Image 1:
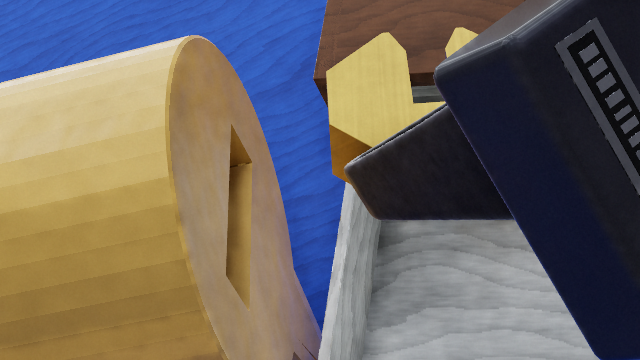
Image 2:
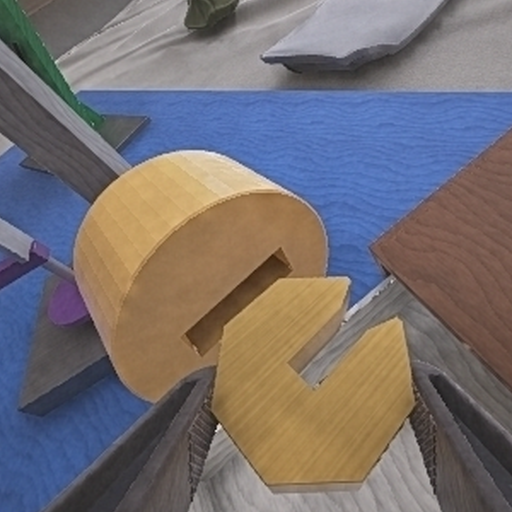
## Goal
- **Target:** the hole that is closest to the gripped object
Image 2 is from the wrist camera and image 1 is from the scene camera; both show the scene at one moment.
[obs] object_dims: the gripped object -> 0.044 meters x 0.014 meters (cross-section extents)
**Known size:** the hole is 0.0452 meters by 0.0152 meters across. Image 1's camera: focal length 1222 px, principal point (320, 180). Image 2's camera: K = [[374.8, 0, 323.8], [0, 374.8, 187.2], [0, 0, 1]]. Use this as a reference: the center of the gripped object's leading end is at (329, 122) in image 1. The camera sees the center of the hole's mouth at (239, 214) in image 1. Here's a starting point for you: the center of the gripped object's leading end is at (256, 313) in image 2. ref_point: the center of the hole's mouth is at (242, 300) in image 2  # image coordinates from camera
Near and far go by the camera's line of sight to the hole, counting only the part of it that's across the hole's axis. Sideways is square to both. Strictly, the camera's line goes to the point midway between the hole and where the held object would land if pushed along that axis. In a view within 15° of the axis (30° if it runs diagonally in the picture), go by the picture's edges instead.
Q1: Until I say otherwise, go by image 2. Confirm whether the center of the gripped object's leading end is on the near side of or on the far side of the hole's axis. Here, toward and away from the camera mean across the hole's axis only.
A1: near side
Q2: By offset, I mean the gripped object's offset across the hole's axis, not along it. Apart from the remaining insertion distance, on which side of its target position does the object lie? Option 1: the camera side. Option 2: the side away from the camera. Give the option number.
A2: 1
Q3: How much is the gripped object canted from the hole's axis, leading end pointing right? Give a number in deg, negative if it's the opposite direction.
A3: 0
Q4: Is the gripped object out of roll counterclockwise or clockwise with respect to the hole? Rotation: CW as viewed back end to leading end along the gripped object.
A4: clockwise
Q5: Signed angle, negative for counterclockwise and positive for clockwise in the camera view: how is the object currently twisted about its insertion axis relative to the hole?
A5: 8°
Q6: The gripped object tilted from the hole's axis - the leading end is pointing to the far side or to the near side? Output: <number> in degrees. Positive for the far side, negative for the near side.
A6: -14
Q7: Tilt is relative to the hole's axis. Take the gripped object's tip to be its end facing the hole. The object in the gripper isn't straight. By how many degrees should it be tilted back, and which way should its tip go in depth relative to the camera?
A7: 14°, tip away from the camera
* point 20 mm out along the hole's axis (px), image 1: (321, 197)
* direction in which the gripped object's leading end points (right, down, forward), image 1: [-1.00, 0.07, 0.02]
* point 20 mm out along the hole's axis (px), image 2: (273, 332)
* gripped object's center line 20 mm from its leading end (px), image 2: (308, 366)
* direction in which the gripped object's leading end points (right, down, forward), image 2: [-0.73, -0.49, 0.48]
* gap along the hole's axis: 29.6 mm
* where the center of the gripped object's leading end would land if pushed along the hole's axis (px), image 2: (206, 262)
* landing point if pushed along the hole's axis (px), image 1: (199, 151)
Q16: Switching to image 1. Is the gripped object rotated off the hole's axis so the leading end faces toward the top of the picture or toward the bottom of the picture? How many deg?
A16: 9 degrees up
